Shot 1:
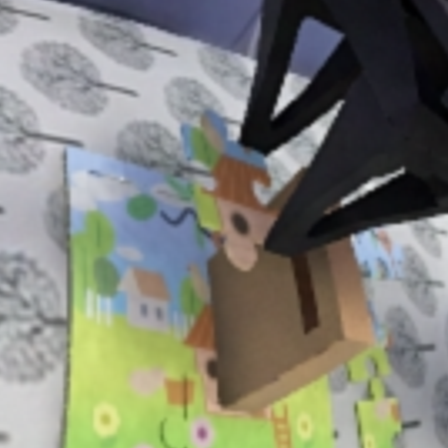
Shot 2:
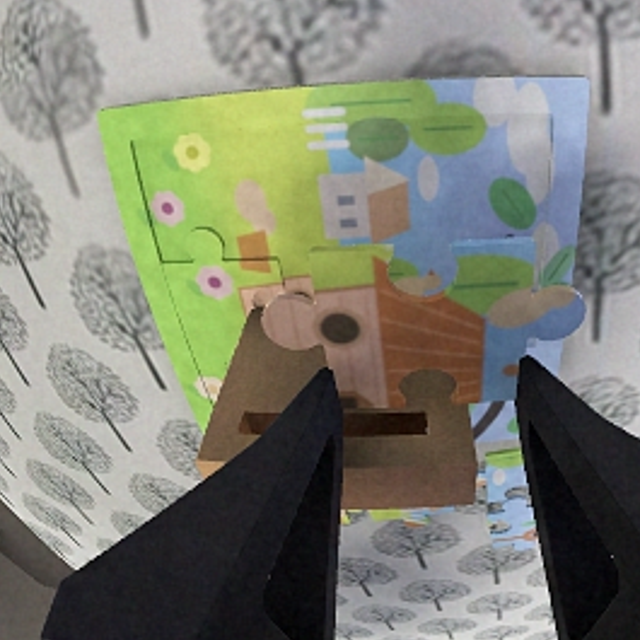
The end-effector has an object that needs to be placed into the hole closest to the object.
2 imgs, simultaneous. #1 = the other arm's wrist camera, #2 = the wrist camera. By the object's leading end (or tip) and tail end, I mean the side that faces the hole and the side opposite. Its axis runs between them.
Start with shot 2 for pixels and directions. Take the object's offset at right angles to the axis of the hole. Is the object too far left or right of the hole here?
right
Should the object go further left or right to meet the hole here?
left
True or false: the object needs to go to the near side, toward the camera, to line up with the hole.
False
